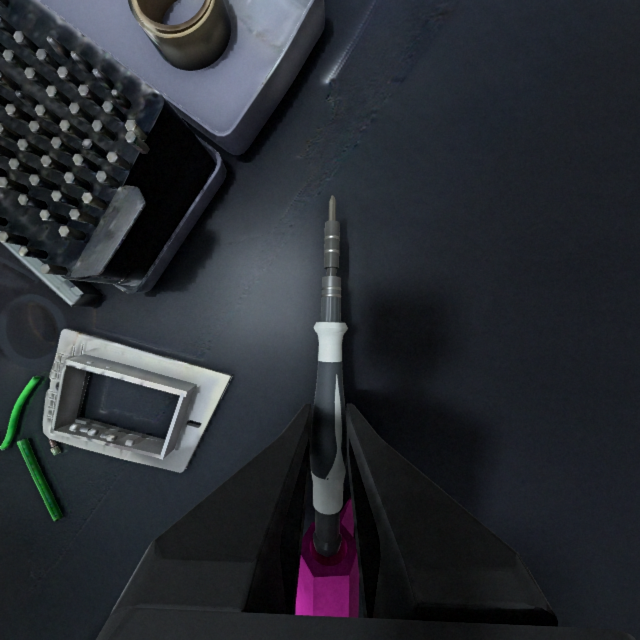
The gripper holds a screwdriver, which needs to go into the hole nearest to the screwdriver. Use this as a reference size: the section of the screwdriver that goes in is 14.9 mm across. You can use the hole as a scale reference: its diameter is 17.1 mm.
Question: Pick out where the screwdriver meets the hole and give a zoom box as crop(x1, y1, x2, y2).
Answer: crop(270, 420, 440, 590)
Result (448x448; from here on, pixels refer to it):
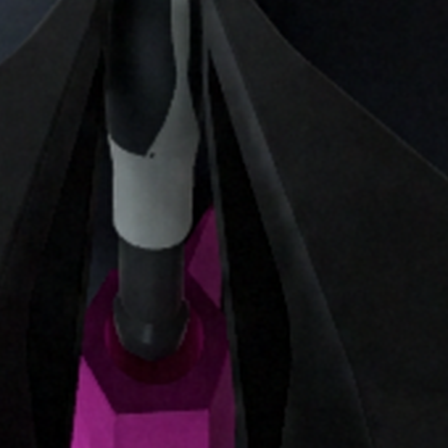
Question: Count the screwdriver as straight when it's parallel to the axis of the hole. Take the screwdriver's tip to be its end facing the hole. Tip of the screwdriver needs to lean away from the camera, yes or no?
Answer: Yes
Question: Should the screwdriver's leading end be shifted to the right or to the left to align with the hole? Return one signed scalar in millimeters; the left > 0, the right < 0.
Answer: -1
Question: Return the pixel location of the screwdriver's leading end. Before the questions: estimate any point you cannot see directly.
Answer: (150, 326)
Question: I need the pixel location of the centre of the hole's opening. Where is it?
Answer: (153, 331)
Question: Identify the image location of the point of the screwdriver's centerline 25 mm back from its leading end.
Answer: (153, 180)
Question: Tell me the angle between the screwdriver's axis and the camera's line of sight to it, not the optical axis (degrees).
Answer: 48.3
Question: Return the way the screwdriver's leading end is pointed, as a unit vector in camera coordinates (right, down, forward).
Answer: [-0.02, 1.00, -0.03]
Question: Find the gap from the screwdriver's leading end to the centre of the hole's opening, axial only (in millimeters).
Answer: 1
